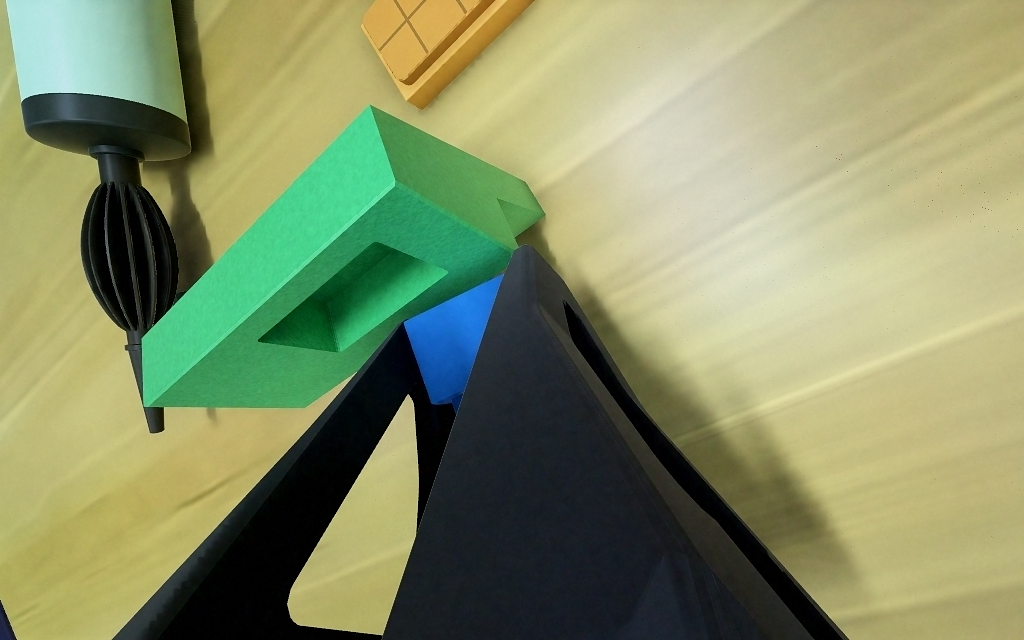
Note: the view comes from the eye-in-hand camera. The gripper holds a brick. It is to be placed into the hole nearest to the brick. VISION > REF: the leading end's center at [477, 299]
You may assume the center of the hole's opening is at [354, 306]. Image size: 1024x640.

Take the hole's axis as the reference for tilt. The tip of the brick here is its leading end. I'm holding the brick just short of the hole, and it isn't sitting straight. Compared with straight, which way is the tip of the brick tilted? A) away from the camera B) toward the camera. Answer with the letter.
B
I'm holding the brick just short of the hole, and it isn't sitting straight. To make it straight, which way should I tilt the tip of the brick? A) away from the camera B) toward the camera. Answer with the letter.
A
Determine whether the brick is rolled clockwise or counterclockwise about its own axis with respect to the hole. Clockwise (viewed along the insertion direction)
Clockwise
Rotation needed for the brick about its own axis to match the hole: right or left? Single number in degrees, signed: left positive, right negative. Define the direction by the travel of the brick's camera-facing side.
+15
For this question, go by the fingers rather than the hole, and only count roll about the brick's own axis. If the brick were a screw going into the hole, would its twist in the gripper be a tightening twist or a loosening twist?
It would be a tightening twist of 15 degrees.
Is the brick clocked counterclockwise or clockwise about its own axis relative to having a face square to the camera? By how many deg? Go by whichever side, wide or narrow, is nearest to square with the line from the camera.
Counterclockwise, 12°
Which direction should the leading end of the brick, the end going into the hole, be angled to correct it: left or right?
right
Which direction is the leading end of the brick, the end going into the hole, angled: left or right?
left
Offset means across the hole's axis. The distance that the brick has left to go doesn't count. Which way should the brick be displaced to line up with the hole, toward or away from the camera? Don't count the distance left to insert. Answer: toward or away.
toward
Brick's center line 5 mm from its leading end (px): [485, 318]
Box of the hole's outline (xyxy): [255, 240, 449, 352]
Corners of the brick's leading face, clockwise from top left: [402, 322], [532, 259], [545, 278], [431, 332]
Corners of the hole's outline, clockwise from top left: [255, 341], [374, 240], [449, 271], [340, 352]
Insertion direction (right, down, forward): [-0.35, -0.85, 0.39]
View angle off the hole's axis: 59°
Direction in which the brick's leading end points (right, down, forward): [-0.37, -0.89, 0.26]
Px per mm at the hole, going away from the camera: 2.6
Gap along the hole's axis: 3.0 mm
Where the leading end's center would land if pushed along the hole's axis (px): [473, 288]
